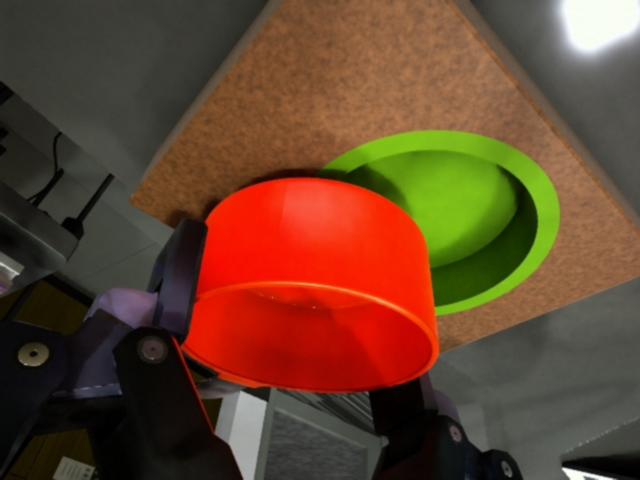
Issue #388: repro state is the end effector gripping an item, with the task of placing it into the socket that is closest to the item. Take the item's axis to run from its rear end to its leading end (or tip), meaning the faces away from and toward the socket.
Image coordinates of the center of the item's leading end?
(315, 251)

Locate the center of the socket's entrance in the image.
(416, 243)

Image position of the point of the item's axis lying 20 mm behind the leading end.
(308, 307)

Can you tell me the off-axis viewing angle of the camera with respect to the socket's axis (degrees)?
47

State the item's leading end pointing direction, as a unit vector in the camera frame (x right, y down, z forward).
[0.09, -0.80, 0.59]

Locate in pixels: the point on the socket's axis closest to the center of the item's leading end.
(418, 266)

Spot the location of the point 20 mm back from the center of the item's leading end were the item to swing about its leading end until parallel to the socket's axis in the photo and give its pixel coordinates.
(308, 302)

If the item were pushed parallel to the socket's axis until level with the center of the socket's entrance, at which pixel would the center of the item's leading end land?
(317, 229)

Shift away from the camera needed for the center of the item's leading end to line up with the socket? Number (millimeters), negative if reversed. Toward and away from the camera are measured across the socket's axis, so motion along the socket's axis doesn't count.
6.7

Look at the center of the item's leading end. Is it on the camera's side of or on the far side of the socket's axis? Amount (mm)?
6.7 mm to the camera's side

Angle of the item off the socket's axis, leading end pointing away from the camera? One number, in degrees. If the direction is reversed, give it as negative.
-7

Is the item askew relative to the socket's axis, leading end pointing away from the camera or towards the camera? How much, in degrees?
7° towards
